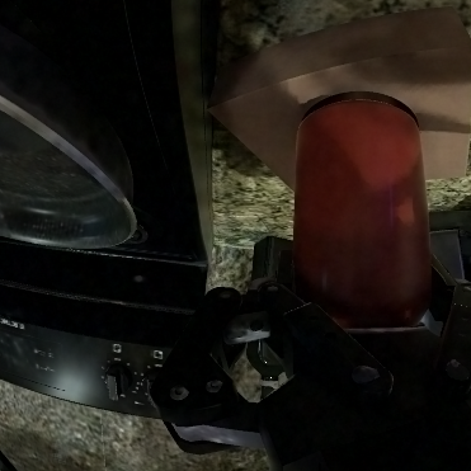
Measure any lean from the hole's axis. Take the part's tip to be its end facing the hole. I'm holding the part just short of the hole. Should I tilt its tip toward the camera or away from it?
Away from the camera.

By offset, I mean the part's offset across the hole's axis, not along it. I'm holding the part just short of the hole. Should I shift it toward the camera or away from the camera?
I should shift it away from the camera.

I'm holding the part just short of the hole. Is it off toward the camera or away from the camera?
It's off toward the camera.
